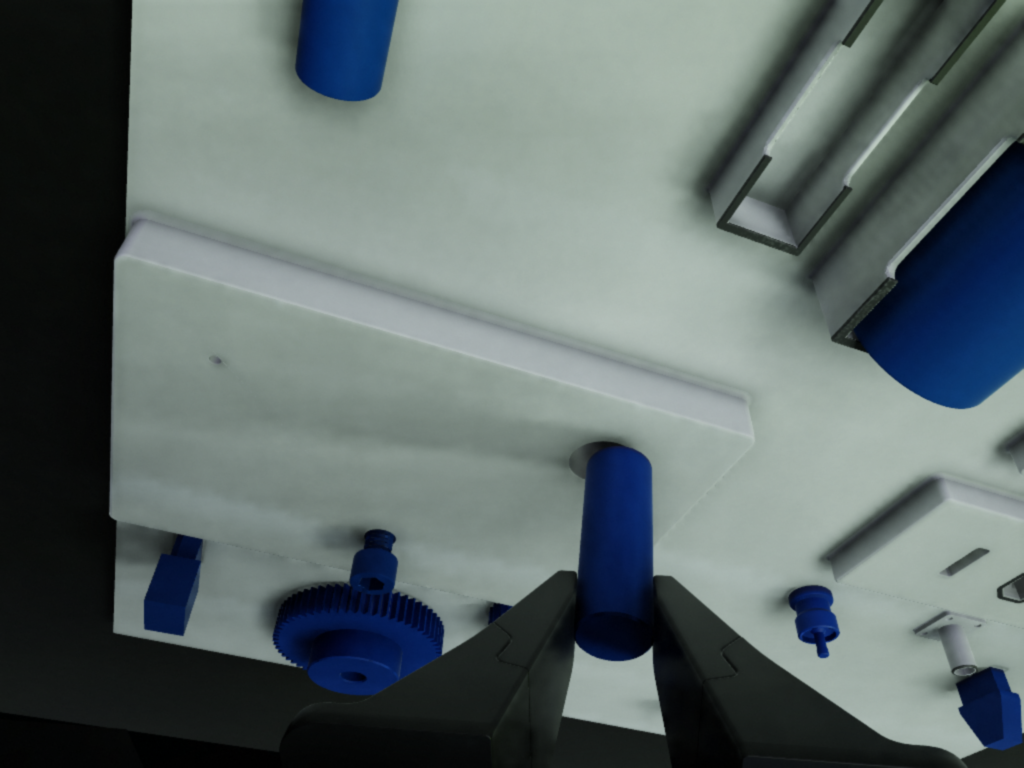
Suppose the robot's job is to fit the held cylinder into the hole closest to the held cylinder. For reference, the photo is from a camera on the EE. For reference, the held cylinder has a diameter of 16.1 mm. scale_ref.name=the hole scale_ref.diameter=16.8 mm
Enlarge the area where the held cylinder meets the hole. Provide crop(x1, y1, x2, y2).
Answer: crop(400, 310, 830, 740)
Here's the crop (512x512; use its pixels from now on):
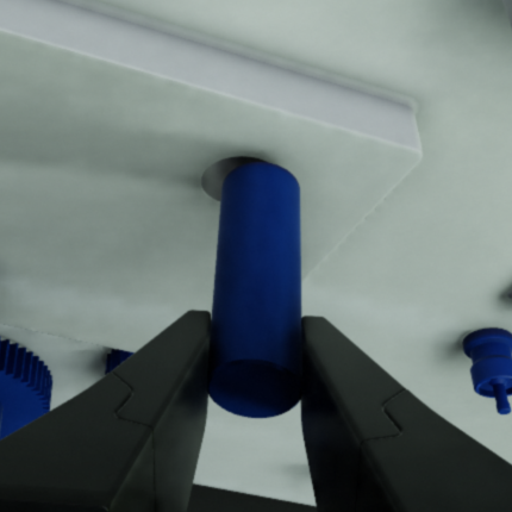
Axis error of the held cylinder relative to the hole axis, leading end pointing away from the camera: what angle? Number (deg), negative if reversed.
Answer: 10
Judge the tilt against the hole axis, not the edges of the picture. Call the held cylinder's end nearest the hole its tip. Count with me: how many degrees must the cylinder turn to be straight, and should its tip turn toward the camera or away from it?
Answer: 10 degrees, toward the camera.
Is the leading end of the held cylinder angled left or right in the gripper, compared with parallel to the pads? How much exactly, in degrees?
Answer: right, 1°
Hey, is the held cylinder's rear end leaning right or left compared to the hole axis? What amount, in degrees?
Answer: left, 4°
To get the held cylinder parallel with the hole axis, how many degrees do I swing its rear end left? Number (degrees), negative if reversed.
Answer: -4
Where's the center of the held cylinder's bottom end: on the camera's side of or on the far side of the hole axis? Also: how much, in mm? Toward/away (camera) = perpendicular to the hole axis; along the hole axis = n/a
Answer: camera's side, 3.2 mm
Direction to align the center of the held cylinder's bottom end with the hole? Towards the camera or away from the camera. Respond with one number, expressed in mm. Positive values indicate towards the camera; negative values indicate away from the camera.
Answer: -3.2
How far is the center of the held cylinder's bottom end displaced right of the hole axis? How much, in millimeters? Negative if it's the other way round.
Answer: 4.1
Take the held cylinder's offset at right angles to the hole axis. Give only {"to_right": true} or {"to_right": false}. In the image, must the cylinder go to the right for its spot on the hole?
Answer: {"to_right": false}
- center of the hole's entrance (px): (240,181)
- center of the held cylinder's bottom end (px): (260,189)
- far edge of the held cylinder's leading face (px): (261,217)
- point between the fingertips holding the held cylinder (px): (256,329)
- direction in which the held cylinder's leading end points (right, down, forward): [0.13, -0.61, 0.78]
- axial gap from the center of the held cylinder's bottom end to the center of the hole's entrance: 4.6 mm
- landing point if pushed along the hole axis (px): (259,171)
